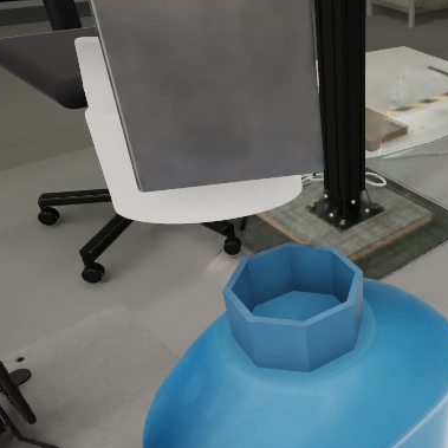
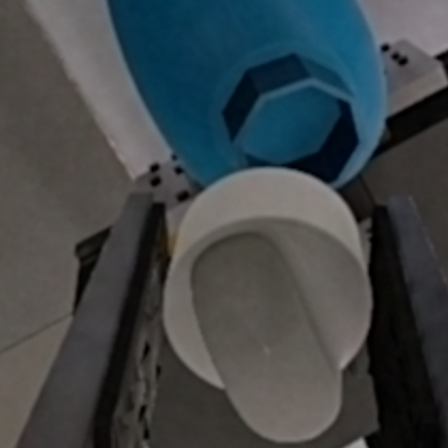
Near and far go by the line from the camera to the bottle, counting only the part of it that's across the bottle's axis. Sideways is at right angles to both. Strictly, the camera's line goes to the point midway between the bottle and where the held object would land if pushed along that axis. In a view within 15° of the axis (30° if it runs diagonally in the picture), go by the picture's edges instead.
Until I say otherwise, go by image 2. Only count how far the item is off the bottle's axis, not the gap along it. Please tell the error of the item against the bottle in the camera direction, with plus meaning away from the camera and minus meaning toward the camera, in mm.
+6.4 mm
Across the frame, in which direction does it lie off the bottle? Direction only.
left
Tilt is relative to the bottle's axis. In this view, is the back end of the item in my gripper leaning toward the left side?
Yes
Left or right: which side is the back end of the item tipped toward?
Left
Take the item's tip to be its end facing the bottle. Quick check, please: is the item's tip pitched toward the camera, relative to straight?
No
